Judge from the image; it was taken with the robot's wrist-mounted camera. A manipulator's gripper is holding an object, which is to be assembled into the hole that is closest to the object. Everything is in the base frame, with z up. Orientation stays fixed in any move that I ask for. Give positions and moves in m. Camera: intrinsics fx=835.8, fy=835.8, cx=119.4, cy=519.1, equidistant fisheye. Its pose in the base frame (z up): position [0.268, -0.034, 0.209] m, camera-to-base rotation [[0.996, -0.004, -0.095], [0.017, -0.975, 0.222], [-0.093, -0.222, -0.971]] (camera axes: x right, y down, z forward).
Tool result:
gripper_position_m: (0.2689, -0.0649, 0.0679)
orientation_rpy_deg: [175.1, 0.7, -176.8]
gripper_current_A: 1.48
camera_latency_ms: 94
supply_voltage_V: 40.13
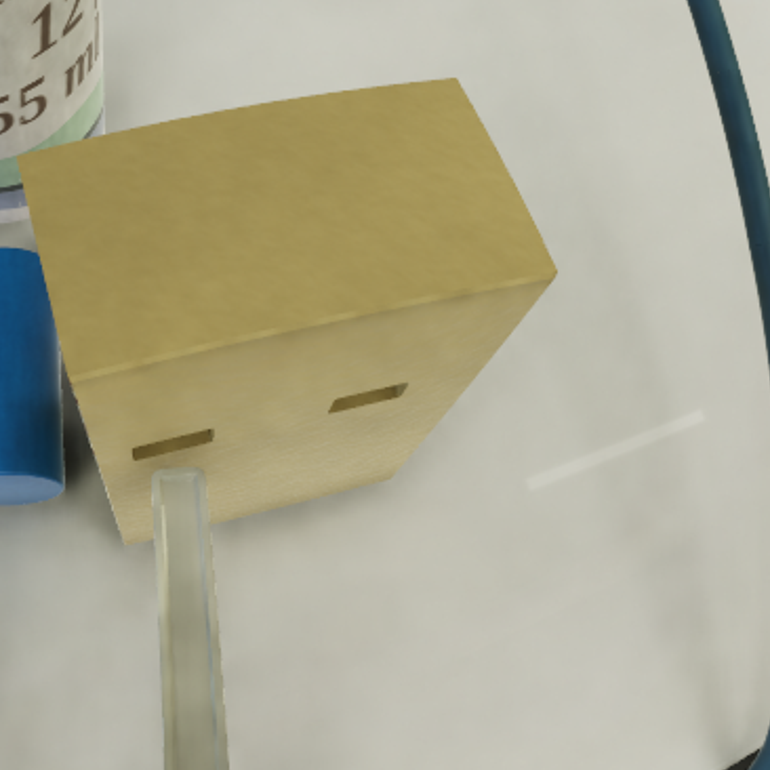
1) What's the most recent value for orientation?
[175.1, 0.7, -176.8]
